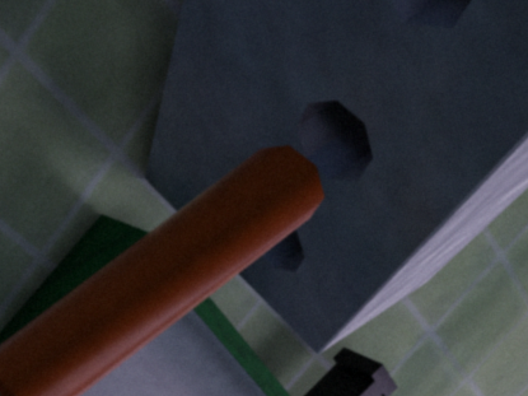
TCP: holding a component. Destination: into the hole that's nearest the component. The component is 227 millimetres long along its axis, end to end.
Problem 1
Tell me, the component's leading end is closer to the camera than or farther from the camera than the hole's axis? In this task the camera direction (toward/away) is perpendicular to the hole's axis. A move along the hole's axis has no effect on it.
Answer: closer
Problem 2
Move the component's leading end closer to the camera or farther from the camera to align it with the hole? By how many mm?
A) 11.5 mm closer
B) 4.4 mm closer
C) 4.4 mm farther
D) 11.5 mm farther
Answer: D
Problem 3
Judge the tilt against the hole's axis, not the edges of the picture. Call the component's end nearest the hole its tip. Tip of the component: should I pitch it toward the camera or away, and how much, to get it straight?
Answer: Toward, 8°
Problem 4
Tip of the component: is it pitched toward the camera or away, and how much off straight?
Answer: Away, 8°
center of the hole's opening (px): [333, 142]
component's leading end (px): [286, 182]
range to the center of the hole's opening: 19.2 cm
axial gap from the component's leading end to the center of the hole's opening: 20.6 mm
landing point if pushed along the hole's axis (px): [372, 124]
